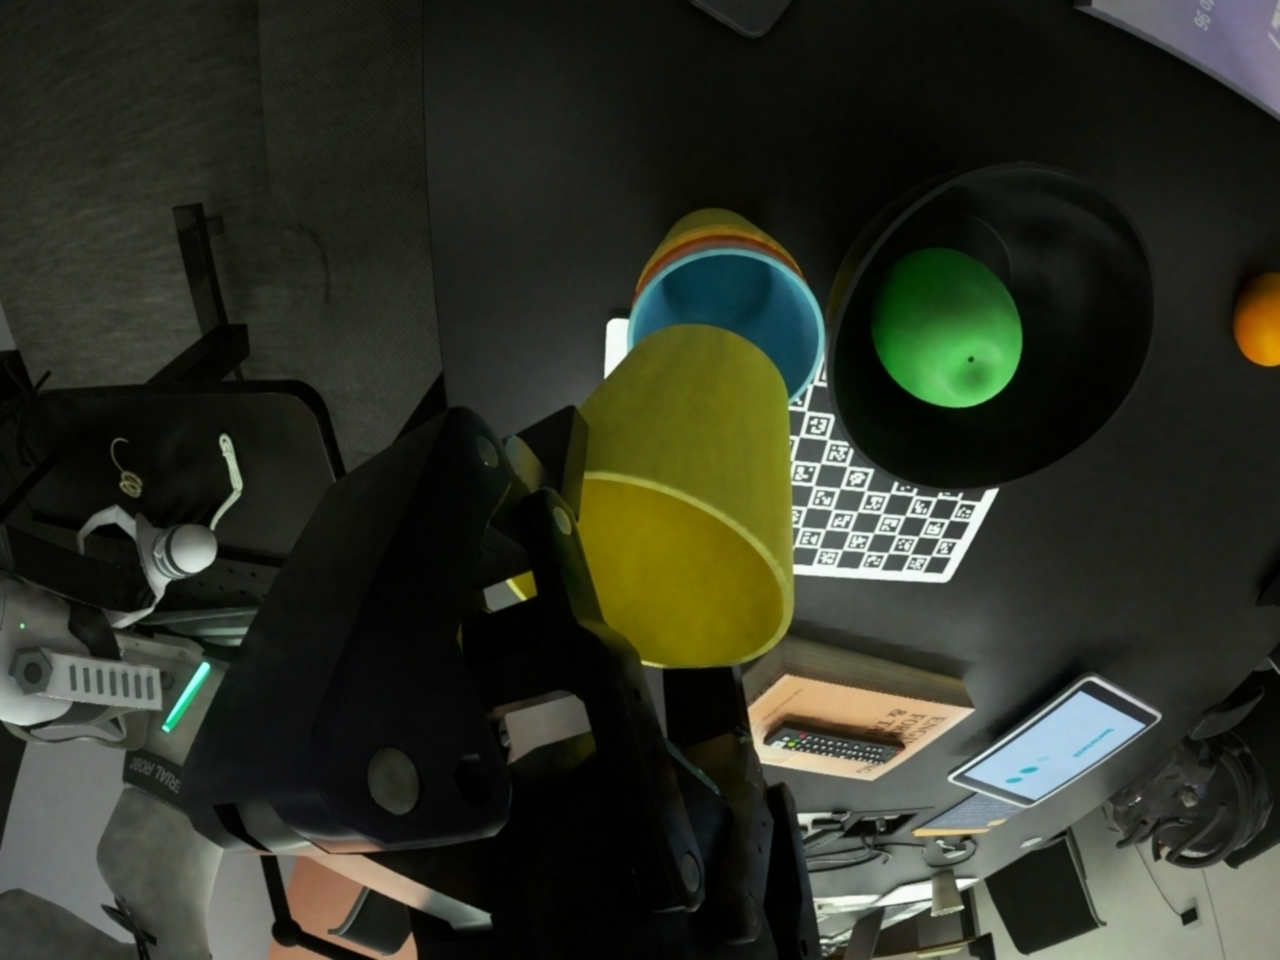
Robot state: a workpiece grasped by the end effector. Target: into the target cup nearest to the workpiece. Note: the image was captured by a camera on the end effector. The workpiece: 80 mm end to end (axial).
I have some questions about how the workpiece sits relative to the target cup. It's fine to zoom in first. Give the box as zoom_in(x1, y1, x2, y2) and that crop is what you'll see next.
zoom_in(460, 90, 1080, 710)
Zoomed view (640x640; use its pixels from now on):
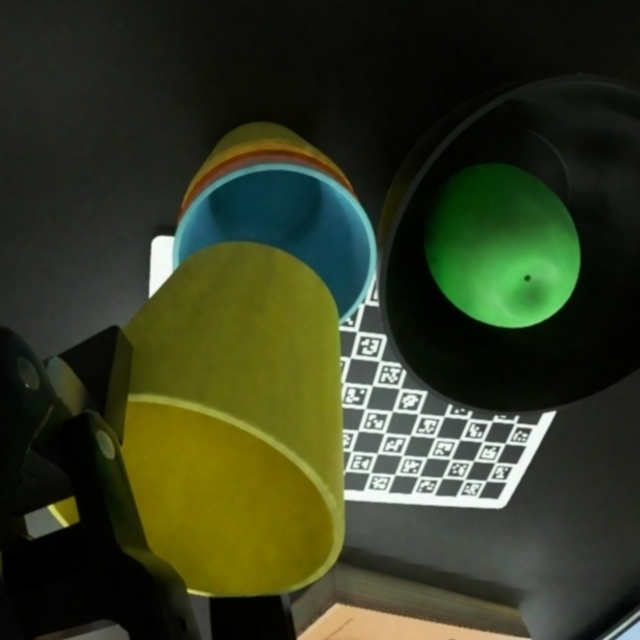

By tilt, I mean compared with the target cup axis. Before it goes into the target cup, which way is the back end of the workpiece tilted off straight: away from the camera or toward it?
The back end is tilted 5° away from the camera.

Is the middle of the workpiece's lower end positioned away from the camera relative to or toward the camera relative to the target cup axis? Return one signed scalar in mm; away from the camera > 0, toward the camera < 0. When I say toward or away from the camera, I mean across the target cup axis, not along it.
0.5

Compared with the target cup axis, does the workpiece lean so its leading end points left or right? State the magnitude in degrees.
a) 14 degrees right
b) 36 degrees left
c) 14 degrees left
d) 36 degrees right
a

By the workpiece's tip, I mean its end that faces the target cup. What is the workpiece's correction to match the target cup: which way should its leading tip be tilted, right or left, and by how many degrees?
Left, 14 degrees
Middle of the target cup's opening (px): (275, 262)
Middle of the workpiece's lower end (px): (251, 316)
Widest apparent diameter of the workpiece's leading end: 176 px
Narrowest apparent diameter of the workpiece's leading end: 139 px
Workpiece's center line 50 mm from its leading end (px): (211, 425)
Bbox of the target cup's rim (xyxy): [178, 170, 369, 342]
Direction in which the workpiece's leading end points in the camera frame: [0.29, -0.68, 0.68]
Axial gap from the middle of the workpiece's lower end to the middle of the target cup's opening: 38.1 mm
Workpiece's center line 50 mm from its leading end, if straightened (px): (255, 414)
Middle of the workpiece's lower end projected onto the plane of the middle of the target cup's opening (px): (248, 266)
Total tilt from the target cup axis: 15 degrees
